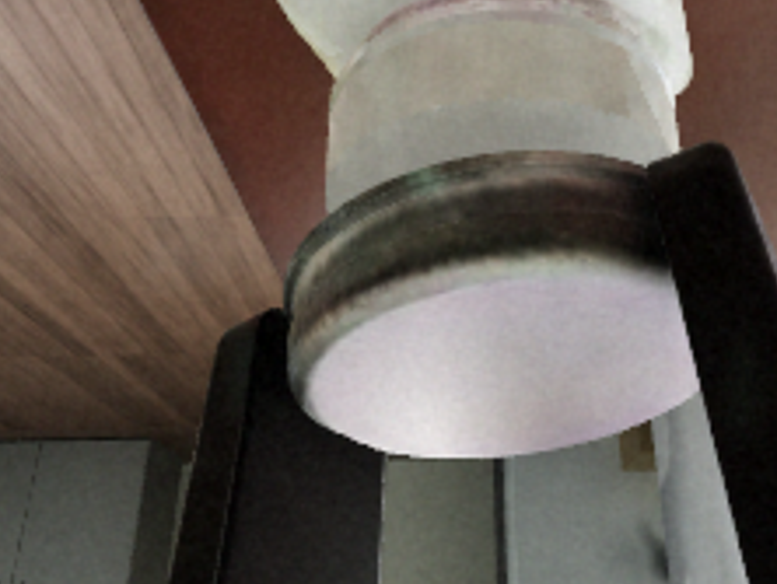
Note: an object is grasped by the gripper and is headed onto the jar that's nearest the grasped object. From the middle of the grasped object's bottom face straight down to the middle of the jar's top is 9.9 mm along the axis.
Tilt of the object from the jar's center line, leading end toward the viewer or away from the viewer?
Away

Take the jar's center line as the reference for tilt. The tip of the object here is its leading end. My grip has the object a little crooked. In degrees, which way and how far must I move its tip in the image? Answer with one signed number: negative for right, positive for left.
-4.4°

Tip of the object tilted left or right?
Left

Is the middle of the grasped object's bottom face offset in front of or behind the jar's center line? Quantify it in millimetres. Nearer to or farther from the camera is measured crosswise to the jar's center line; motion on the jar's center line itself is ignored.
In front, 0.3 mm
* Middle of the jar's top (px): (503, 207)
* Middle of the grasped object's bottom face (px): (504, 288)
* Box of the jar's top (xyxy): [325, 98, 681, 280]
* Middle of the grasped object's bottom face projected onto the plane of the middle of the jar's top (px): (500, 205)
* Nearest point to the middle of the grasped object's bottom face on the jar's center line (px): (507, 289)
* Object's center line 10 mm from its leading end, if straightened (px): (507, 381)
